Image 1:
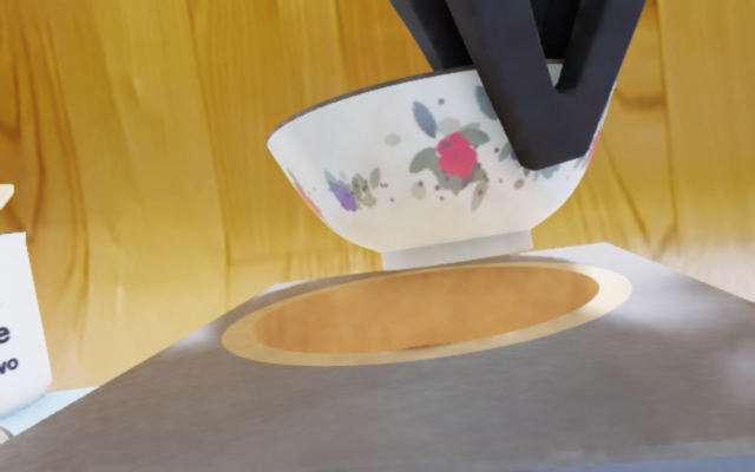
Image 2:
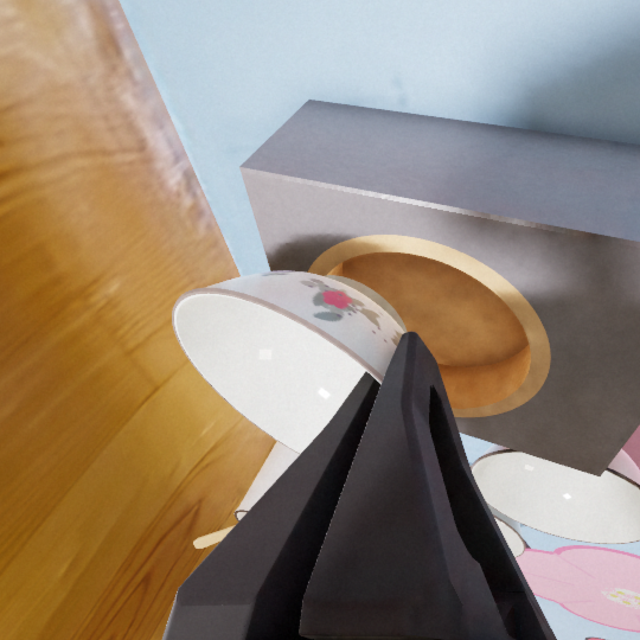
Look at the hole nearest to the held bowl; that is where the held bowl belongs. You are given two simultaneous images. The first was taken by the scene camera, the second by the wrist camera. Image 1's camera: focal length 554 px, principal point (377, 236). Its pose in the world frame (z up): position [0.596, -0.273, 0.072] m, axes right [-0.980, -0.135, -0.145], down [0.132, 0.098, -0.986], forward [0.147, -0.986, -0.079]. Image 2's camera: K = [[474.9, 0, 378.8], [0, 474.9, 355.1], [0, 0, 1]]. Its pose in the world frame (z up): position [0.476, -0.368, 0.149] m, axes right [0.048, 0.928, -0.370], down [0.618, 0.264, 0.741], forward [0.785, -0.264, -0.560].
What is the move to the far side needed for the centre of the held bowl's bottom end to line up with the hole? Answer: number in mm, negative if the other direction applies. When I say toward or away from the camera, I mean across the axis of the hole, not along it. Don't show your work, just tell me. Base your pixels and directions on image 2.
2.3
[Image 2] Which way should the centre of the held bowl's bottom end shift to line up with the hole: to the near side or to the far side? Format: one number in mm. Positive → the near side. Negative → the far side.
-2.3
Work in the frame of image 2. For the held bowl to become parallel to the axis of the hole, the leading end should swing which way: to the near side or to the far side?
far side
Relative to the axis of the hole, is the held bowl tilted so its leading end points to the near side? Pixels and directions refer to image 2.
yes
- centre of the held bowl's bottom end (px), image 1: (457, 258)
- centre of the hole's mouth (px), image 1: (420, 299)
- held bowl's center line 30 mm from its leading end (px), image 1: (439, 148)
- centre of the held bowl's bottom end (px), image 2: (356, 320)
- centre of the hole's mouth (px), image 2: (417, 341)
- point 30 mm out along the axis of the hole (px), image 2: (386, 409)
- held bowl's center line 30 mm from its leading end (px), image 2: (309, 386)
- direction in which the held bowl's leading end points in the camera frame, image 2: [0.46, -0.73, 0.51]
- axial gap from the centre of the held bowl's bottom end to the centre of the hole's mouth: 5.6 mm
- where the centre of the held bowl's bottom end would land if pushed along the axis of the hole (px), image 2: (362, 309)
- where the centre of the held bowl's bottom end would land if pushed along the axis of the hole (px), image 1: (459, 279)
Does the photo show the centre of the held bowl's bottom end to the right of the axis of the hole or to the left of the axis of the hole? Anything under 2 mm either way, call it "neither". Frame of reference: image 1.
right
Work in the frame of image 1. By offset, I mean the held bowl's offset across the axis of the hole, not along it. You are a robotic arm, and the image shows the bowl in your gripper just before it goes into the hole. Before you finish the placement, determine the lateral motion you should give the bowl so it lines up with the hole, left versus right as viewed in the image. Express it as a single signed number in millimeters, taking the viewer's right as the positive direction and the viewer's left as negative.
-10.5 mm
